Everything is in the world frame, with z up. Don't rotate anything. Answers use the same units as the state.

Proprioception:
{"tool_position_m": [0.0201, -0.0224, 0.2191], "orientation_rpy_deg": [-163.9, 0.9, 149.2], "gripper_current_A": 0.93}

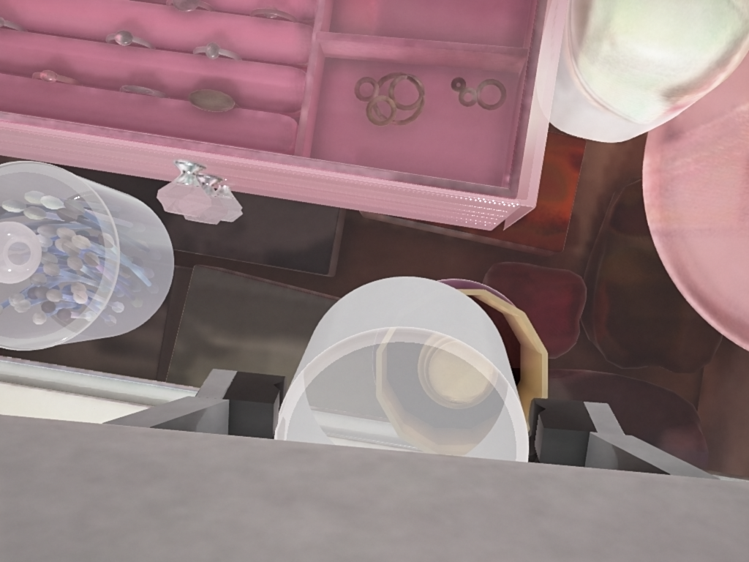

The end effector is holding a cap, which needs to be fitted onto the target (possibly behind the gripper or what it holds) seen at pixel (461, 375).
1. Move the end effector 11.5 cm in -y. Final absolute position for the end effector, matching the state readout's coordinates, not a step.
[0.0201, -0.1374, 0.2191]
